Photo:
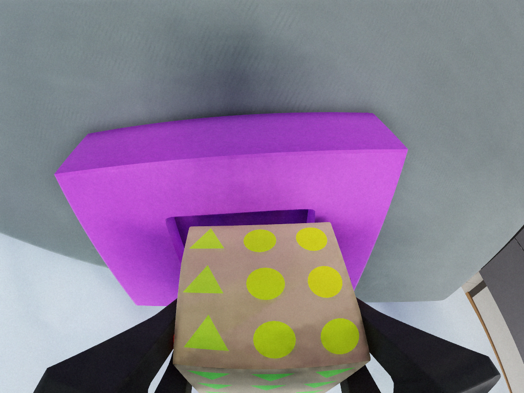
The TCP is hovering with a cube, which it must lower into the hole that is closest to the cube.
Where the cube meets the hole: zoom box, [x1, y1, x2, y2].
[110, 73, 430, 393]
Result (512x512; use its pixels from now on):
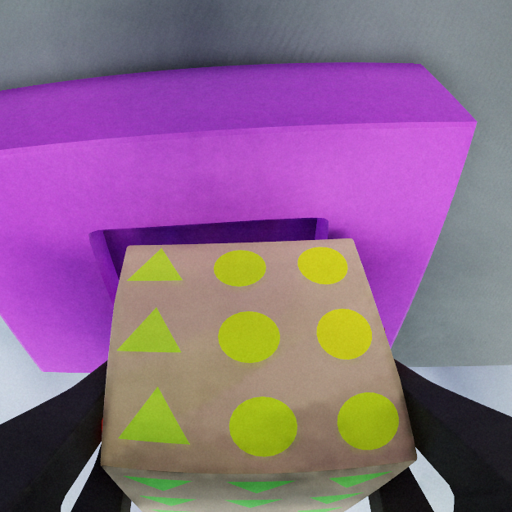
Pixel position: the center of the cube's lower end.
[243, 309]
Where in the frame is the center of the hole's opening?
[214, 299]
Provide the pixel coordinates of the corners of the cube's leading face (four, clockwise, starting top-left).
[126, 244], [354, 237], [328, 352], [163, 357]
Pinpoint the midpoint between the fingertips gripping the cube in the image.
[248, 361]
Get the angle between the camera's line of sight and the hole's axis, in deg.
53°
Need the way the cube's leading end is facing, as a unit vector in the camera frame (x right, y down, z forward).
[-0.02, -0.64, 0.77]
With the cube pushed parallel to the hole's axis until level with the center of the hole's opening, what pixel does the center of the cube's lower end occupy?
[242, 298]
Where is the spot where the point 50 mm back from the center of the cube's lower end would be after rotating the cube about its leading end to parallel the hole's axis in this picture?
[260, 478]
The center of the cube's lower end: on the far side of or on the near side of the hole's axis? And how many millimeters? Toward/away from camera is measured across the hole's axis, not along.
Far side, 0.3 mm
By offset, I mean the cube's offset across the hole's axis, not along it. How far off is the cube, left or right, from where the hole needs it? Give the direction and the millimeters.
8.2 mm right
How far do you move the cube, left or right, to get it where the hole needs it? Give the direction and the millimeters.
8.2 mm left
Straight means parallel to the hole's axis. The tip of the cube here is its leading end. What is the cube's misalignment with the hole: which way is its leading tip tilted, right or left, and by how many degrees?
Right, 3 degrees
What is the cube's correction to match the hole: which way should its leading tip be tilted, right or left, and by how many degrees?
Left, 3 degrees
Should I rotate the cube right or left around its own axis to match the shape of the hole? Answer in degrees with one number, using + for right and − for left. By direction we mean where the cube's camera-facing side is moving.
0
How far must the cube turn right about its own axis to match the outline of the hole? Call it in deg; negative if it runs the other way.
0
